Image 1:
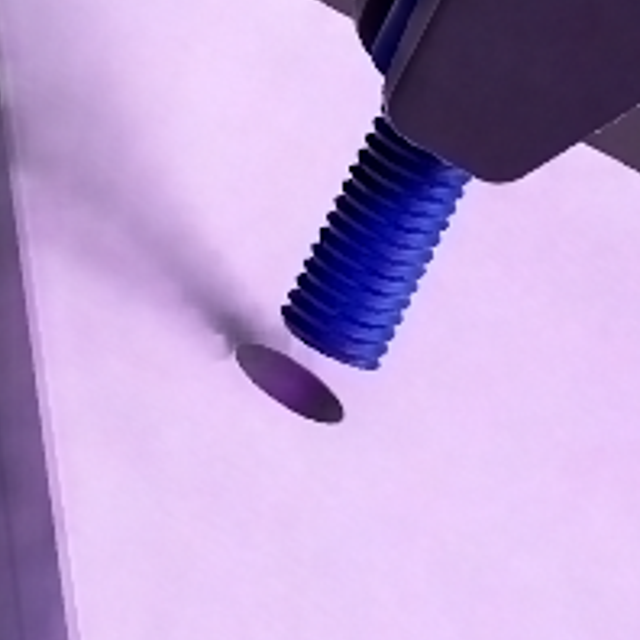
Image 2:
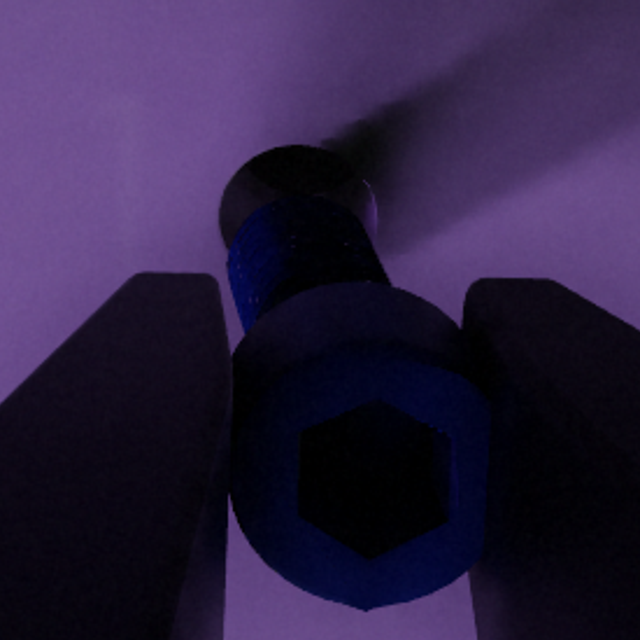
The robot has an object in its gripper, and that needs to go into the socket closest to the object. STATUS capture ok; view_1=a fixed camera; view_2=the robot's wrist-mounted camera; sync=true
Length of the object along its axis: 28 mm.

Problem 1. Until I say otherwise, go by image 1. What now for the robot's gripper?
Swing the object's tail end 7° right and 3° towards the camera, pivoting on its leading end. Move the object 0.6 mm left. Then guide it straight in.
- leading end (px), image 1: (328, 341)
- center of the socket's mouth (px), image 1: (290, 382)
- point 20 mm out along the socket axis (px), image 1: (437, 163)
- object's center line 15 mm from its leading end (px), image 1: (419, 160)
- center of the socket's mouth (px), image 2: (297, 219)
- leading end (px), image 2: (299, 260)
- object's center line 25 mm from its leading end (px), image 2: (341, 448)
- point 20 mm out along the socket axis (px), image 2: (288, 383)
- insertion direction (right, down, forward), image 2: [0.09, -0.30, 0.95]
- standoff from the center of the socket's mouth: 4.0 mm
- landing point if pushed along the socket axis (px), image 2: (301, 231)
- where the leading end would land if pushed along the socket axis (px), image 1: (298, 385)

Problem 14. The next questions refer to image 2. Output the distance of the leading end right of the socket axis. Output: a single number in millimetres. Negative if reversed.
0.2
